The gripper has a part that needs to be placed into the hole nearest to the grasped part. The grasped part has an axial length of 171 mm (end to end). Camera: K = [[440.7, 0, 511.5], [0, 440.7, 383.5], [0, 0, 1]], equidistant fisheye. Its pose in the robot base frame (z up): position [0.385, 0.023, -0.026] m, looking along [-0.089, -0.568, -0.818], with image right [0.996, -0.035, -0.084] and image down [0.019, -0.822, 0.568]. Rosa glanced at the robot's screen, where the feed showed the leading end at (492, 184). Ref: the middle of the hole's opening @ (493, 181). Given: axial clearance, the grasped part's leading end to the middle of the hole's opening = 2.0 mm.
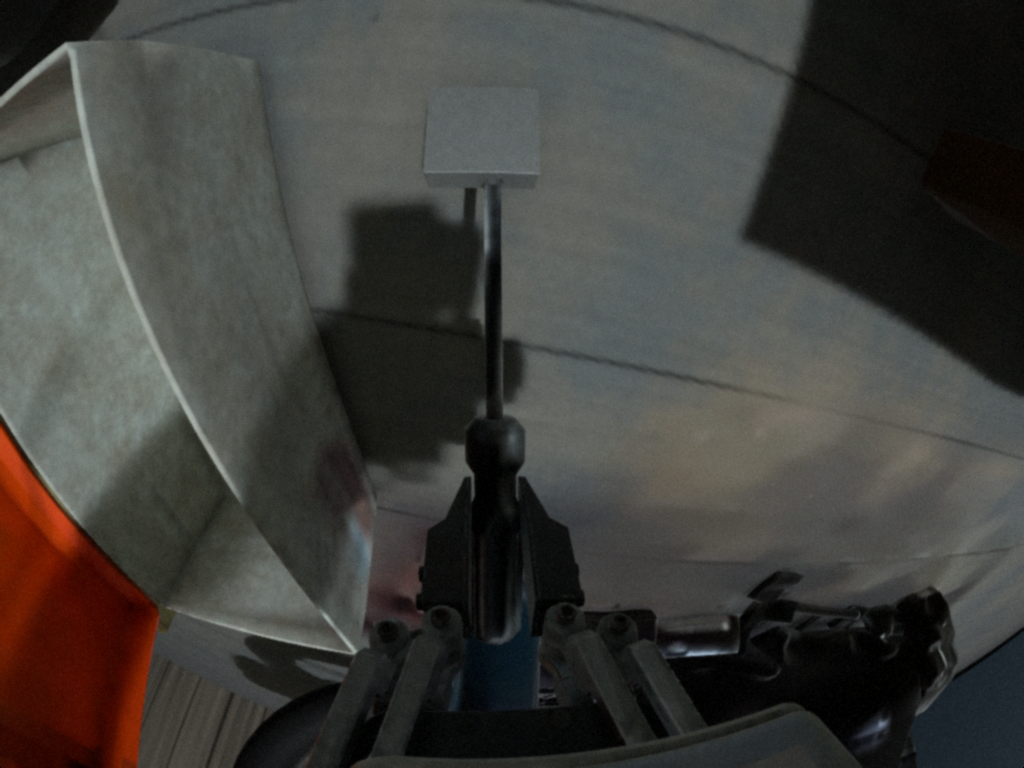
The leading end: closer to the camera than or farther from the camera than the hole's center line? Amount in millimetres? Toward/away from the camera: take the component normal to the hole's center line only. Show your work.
Leading end at (492, 184), hole at (493, 181)
Gap along the axis ≈ 2.0 mm
Pushed straight in, it lands at (493, 179)
Its miss has a component of 2.2 px closer to the camera
Scale that way ≈ 1.05 px/mm
Offset = 2.2 / 1.05 = 2.1 mm
Answer: closer, 2.1 mm

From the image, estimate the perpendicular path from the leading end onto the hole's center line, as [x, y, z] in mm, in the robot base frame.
[-0.2, -1.0, -1.8]

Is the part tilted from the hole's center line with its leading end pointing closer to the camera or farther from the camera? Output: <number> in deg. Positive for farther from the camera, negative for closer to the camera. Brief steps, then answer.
If it were straight, the part would be seen about 69° from end-on
It's seen about 73° from end-on
Its back end leans 73 - 69 = 4° farther from the camera, so its leading end points closer to the camera
Answer: -4

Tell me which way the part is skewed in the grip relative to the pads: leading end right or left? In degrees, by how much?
0°
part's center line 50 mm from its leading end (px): (490, 331)
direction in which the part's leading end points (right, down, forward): [0.01, -0.99, -0.15]
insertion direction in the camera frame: [0.01, -1.00, -0.09]
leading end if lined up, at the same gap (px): (493, 186)
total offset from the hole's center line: 2.1 mm
